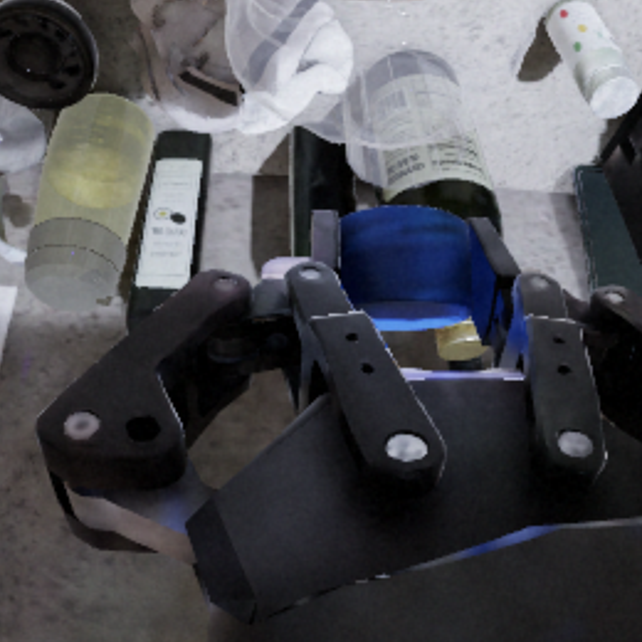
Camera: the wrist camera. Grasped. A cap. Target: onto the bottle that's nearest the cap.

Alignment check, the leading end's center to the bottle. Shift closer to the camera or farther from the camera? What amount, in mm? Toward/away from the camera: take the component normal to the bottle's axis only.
15.6 mm closer
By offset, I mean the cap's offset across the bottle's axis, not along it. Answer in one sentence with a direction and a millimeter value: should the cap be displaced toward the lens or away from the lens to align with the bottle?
It should be displaced 15.6 mm toward the lens.
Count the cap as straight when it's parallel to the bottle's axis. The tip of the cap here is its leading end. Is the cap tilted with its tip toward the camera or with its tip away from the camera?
It's tilted 14° with its tip toward the camera.
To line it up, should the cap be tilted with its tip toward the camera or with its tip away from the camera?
Tilt it 14° with its tip away from the camera.
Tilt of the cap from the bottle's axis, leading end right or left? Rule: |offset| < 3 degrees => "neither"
right
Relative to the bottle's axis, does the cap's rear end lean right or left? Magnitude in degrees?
7 degrees left
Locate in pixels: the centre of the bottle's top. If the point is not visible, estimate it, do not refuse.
[408, 150]
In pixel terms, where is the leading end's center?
[398, 231]
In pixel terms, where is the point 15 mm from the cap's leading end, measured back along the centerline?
[399, 279]
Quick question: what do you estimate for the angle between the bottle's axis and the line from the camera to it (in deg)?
48
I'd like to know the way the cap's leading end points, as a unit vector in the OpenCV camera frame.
[0.05, -0.93, 0.35]
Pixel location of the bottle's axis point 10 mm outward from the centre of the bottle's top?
[412, 176]
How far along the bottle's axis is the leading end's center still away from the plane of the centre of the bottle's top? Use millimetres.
17.1 mm
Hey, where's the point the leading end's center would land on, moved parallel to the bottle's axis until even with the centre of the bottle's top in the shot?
[392, 186]
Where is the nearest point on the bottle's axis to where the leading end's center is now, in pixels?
[416, 196]
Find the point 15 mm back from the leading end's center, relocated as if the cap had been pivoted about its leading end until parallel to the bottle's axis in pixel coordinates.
[404, 274]
